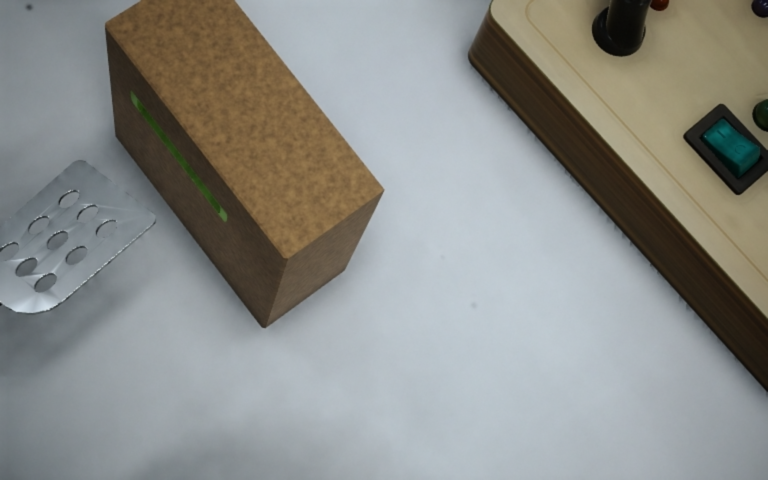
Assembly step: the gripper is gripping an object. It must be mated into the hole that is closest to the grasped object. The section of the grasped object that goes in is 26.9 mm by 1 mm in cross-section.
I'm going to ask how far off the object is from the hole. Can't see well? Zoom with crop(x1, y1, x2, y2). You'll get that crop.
crop(0, 60, 340, 400)
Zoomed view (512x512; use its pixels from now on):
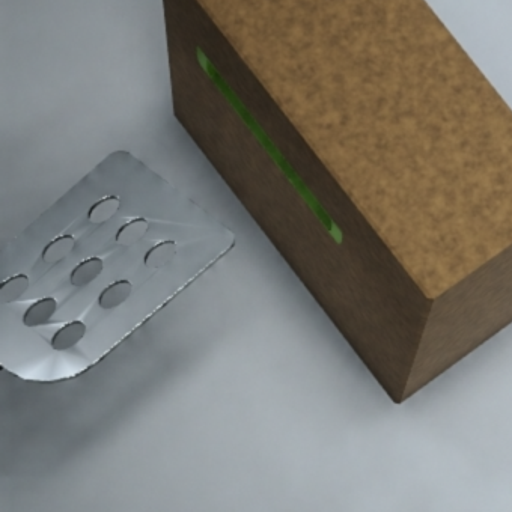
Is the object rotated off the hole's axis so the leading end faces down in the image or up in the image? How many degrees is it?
Up, 6°
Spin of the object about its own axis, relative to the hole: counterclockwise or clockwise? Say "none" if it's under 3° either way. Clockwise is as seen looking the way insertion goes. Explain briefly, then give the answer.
Across its leading end, its midline runs from [123, 147] to [239, 237]
Matched to the hole, that would run from [119, 131] to [241, 252]
So it's rolled about 21° counterclockwise
Final answer: Counterclockwise
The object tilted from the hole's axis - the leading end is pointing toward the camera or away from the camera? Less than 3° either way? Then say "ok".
Away
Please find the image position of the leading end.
[180, 191]
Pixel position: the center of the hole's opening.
[268, 145]
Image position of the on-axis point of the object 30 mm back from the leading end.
[26, 321]
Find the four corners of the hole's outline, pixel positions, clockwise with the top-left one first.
[206, 57], [332, 221], [330, 233], [207, 72]
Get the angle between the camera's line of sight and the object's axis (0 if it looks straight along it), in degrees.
74°
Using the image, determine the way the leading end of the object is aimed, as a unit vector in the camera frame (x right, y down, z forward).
[0.66, -0.64, 0.39]
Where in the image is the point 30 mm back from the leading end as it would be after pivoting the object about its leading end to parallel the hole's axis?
[9, 305]
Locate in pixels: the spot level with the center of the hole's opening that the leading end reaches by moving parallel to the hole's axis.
[262, 137]
